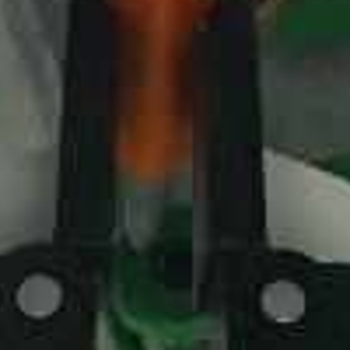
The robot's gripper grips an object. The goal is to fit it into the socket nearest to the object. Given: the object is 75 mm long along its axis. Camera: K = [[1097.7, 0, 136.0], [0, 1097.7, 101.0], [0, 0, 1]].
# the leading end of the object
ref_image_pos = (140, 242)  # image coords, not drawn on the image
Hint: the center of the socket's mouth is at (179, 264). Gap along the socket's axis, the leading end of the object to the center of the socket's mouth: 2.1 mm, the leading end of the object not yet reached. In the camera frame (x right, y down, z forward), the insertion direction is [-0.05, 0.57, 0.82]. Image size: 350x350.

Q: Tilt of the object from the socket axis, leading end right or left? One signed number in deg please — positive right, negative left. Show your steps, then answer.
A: Leading end at (140, 242)
50 mm back along its center line: (152, 71)
If it were straight, that would be at (161, 72)
The difference has a component of 8.2 px left
At about 7.29 px/mm, that's 8.2 / 7.29 = 1.1 mm
Its tail end leans asin(1.1 / 50) = 1° that way, so its leading end points right
Answer: 1
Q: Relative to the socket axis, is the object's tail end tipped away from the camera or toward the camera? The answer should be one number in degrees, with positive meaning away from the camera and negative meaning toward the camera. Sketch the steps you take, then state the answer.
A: Leading end at (140, 242)
50 mm back along its center line: (152, 71)
If it were straight, that would be at (161, 72)
The difference has a component of 0.1 px toward the camera
At about 5.87 px/mm, that's 0.1 / 5.87 = 0.0 mm
Its tail end leans asin(0.0 / 50) = 0° that way
Answer: 0
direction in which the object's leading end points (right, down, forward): [-0.03, 0.57, 0.82]
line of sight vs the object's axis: 28°
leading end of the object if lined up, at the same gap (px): (180, 259)
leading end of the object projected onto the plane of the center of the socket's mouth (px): (139, 247)
